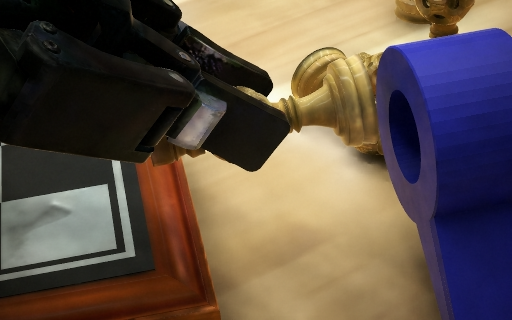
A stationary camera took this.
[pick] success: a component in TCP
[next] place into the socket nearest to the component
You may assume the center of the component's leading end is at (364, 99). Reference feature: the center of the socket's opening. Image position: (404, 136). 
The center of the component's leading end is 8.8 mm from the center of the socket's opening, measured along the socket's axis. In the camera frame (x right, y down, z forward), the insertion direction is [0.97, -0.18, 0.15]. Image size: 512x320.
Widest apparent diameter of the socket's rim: 96 px
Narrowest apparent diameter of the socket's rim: 27 px
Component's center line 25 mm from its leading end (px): (293, 115)
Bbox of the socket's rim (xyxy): [388, 89, 420, 184]
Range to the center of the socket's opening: 36.8 cm
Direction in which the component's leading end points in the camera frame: [0.97, -0.22, 0.09]
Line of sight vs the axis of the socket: 74°
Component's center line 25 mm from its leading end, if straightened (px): (293, 111)
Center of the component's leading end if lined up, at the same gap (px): (378, 141)
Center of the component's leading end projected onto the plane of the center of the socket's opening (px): (389, 94)

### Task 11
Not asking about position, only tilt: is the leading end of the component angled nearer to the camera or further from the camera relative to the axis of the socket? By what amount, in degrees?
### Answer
3° nearer

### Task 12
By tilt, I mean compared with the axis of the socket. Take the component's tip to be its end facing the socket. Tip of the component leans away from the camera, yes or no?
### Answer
No

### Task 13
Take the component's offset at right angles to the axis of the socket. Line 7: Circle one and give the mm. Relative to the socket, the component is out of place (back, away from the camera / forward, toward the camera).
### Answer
Back, away from the camera, 8 mm

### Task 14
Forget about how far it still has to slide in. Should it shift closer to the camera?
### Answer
Yes

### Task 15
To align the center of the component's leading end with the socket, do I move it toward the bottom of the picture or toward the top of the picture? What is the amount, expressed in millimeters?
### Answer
15 mm down

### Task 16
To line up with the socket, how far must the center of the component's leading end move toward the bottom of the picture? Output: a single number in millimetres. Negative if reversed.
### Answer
15

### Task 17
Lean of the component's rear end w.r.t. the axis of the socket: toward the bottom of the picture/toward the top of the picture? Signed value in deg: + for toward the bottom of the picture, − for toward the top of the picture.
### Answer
2

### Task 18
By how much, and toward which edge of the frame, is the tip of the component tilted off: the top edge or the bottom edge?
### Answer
2° toward the top edge
